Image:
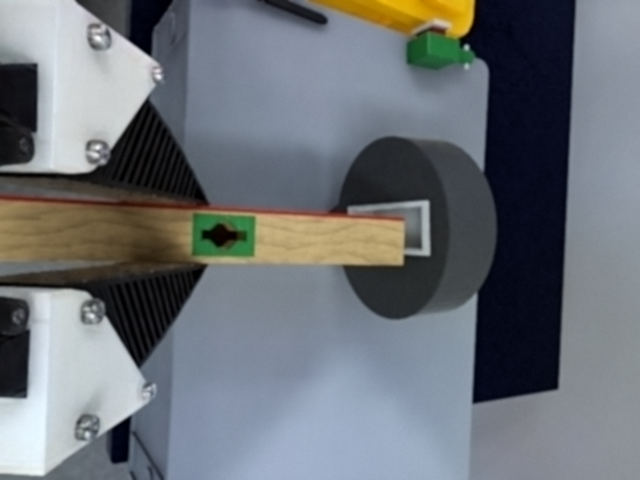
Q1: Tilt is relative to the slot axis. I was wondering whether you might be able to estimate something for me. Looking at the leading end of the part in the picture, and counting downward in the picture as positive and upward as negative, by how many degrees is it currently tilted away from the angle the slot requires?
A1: +4°

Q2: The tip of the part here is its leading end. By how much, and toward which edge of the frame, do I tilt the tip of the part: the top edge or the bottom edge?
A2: 4° toward the top edge

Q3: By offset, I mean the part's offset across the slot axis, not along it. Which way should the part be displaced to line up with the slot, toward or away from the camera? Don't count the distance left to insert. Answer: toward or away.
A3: away

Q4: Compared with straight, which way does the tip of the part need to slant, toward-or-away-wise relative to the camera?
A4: Away from the camera

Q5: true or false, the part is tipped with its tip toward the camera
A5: true

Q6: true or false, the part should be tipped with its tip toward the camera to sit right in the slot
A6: false

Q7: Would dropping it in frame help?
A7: No
